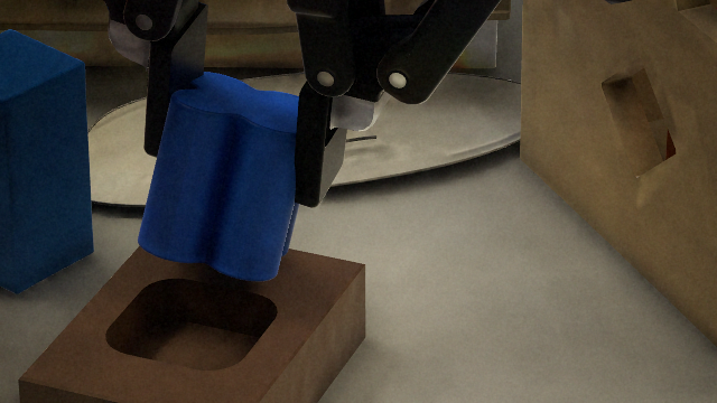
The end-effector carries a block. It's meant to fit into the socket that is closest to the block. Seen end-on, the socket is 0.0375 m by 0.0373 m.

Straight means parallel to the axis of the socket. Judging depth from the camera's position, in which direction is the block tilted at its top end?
Away from the camera's position
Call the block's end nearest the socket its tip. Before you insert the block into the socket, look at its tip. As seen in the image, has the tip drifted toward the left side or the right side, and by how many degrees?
The left side, 14.0 degrees
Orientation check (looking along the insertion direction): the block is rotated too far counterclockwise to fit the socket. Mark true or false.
True
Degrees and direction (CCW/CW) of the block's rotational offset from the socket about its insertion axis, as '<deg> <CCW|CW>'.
13.2 CCW
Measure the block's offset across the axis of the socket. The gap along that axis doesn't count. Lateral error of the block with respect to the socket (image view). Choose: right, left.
Right
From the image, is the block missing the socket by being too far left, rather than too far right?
No
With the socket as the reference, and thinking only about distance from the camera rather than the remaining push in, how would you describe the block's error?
Further from the camera than the target
